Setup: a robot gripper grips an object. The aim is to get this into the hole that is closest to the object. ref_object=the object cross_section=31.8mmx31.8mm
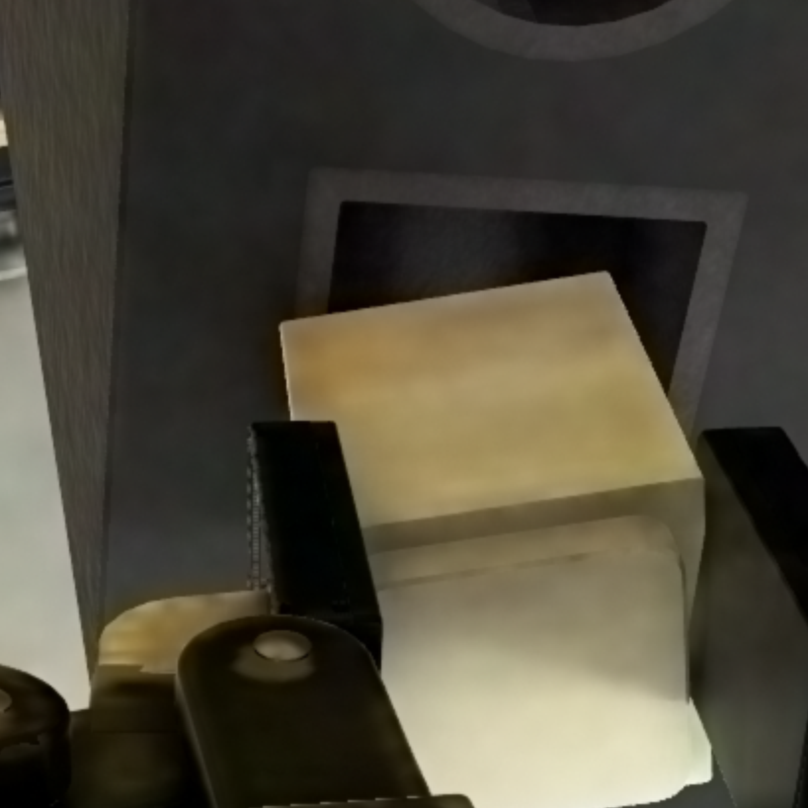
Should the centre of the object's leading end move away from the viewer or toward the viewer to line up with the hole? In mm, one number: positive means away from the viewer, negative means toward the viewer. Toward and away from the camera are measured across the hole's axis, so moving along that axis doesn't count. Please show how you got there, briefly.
Leading end at (457, 436), hole at (496, 373)
Gap along the axis ≈ 10.0 mm
Pushed straight in, it lands at (446, 387)
Its miss has a component of 0.5 px away from the viewer
Scale that way ≈ 8.27 px/mm
Offset = 0.5 / 8.27 = 0.1 mm
So: -0.1

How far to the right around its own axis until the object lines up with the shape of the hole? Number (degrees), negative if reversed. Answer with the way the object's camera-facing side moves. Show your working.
Across its leading end, its midline runs from (300, 460) to (616, 412)
Matched to the hole, that would run from (299, 429) to (614, 444)
So it's rolled about 13° to the left
So: 13

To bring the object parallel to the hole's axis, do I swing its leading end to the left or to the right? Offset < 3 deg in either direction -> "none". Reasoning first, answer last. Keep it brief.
Leading end at (457, 436)
30 mm back along its center line: (503, 607)
If it were straight, that would be at (499, 613)
The difference has a component of 5.6 px to the right
At about 11.55 px/mm, that's 5.6 / 11.55 = 0.5 mm
Its rear end leans asin(0.5 / 30) = 1° that way, so its leading end points to the left
So: none

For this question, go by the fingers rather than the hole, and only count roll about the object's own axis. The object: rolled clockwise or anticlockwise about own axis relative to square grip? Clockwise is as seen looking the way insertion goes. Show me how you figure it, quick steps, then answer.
Across its leading end, its midline runs from (300, 460) to (616, 412)
Square in the fingers, that would run from (299, 438) to (615, 435)
So it's rolled about 10° anticlockwise
So: anticlockwise

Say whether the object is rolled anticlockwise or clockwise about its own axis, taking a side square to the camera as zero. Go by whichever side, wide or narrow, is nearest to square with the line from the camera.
clockwise

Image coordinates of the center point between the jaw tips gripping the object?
(498, 534)

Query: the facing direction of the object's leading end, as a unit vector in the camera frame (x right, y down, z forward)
[-0.02, -0.54, 0.84]

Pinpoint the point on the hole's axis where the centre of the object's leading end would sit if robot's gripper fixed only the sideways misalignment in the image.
(510, 422)
